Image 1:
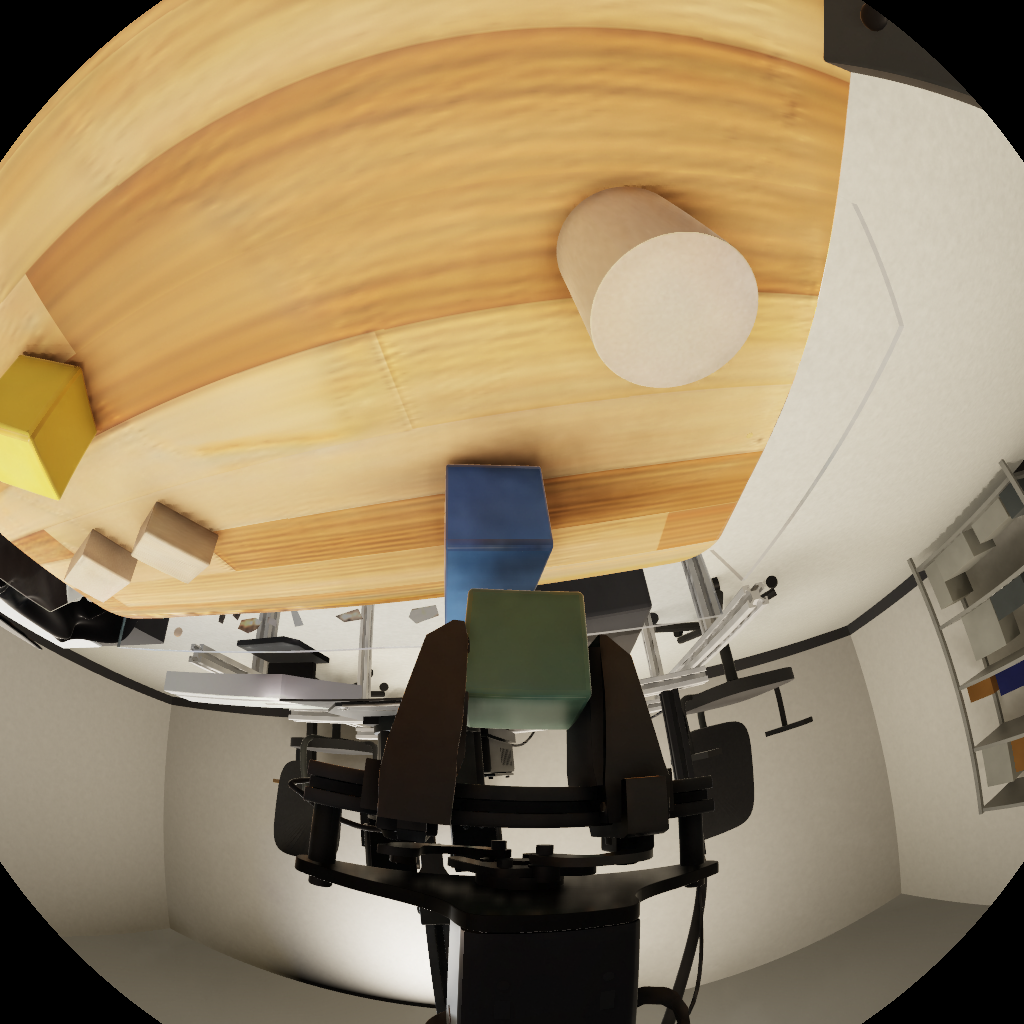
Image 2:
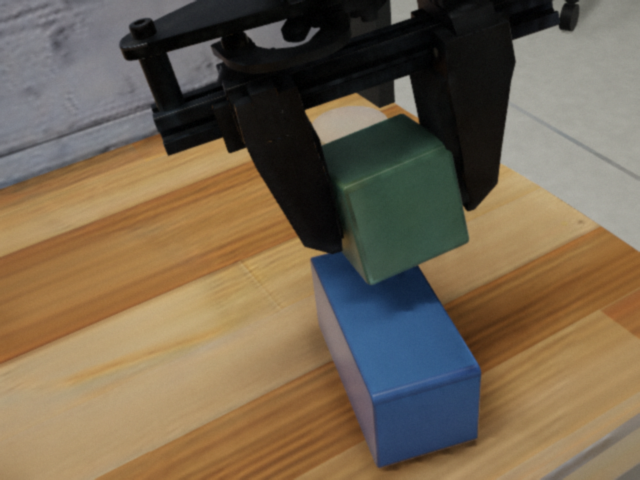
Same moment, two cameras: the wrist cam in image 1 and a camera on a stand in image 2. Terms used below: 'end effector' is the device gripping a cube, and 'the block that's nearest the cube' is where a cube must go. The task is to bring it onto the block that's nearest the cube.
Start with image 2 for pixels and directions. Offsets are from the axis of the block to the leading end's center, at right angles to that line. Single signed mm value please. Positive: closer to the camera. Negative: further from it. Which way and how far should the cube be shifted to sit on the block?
12.9
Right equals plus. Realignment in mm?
-4.1 mm
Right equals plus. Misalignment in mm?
4.1 mm
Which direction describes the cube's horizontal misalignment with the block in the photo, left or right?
Right
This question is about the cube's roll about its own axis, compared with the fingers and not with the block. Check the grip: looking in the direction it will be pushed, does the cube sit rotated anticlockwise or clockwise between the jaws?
It sits rotated anticlockwise between the jaws.
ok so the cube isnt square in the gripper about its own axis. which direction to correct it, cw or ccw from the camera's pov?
cw
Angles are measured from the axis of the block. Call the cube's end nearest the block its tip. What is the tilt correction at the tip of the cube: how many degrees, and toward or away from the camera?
6° away from the camera
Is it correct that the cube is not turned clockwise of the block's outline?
Yes
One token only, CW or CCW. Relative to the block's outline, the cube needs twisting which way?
CW
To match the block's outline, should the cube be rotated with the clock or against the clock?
with
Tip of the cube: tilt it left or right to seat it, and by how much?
Left by 10°
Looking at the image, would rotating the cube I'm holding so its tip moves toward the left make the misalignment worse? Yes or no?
No
